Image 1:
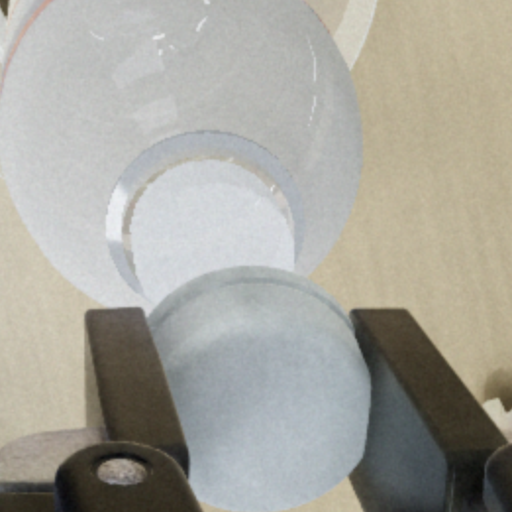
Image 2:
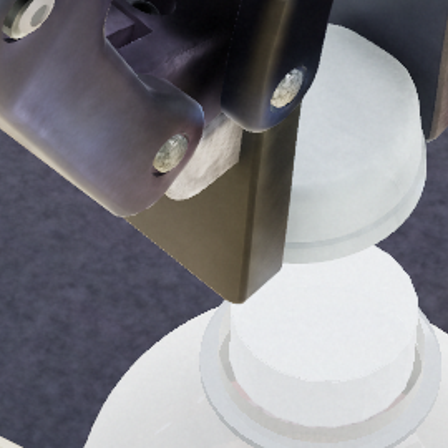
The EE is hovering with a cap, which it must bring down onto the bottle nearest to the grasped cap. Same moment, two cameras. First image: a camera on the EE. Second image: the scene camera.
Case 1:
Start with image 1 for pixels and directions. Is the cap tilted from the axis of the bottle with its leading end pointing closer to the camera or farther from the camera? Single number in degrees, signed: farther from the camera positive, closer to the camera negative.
-5.4

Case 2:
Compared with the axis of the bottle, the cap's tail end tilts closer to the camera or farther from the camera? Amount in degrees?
farther, 5.4°

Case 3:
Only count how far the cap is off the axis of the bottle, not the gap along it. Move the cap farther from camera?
No

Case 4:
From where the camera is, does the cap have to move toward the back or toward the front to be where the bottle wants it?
front

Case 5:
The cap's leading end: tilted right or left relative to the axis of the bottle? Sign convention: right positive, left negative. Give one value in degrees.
-0.1

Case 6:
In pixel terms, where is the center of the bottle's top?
(214, 258)

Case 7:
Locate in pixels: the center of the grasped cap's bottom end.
(244, 364)

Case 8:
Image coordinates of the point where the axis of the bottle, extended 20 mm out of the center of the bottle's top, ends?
(235, 326)

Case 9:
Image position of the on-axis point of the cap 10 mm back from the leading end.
(259, 414)

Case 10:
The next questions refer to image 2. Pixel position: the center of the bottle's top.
(324, 305)

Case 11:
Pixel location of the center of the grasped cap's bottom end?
(303, 171)

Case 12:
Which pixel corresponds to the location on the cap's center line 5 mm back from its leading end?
(301, 141)

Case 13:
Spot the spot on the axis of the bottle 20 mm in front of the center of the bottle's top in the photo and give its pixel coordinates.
(331, 198)

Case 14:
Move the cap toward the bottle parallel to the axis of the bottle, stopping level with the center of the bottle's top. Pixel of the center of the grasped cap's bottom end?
(295, 291)

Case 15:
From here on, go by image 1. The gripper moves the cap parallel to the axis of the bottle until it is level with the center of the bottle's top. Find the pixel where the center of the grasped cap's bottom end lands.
(220, 283)
